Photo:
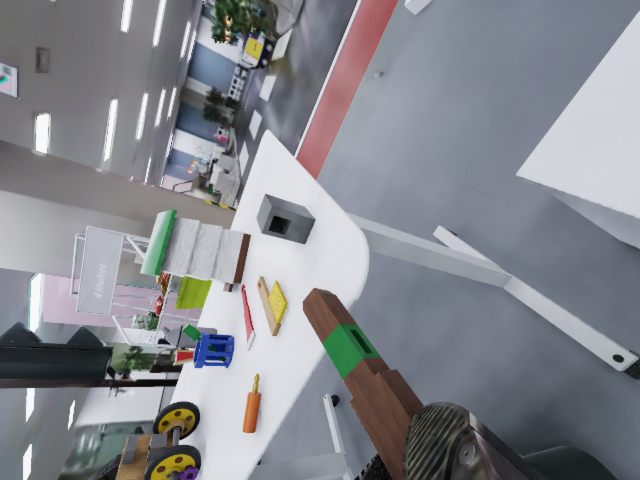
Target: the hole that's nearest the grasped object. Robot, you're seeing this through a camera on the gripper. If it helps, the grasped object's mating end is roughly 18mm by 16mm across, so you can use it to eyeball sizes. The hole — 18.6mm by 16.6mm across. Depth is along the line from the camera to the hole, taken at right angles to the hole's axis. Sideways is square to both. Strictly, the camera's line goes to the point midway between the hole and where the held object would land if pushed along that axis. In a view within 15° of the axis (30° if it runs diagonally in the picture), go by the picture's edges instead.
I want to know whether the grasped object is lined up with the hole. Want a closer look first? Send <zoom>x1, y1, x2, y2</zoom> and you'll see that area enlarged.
<zoom>200, 180, 420, 400</zoom>
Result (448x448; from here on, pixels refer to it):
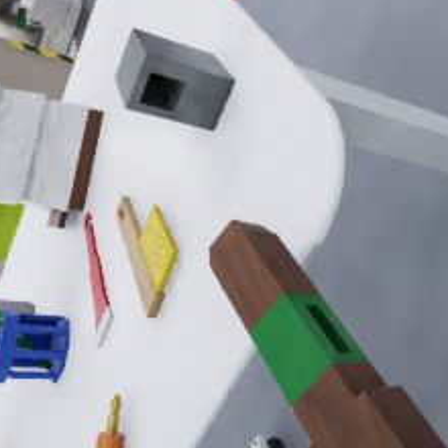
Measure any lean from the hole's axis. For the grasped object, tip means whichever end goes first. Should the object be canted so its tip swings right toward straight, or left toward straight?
Right
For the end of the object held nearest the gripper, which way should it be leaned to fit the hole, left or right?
left
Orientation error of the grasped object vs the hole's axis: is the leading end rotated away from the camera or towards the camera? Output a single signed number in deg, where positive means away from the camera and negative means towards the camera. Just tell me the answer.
-15
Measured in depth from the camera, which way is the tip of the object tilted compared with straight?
Toward the camera
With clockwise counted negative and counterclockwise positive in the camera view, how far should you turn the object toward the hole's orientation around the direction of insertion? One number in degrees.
+12°
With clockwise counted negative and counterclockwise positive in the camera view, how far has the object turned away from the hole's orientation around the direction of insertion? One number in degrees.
-12°
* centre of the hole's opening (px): x=162, y=92
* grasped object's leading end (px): x=235, y=236
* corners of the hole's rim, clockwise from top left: x=150, y=72, x=186, y=82, x=174, y=111, x=139, y=102
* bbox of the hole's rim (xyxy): [139, 72, 186, 111]
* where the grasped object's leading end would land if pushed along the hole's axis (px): x=162, y=92
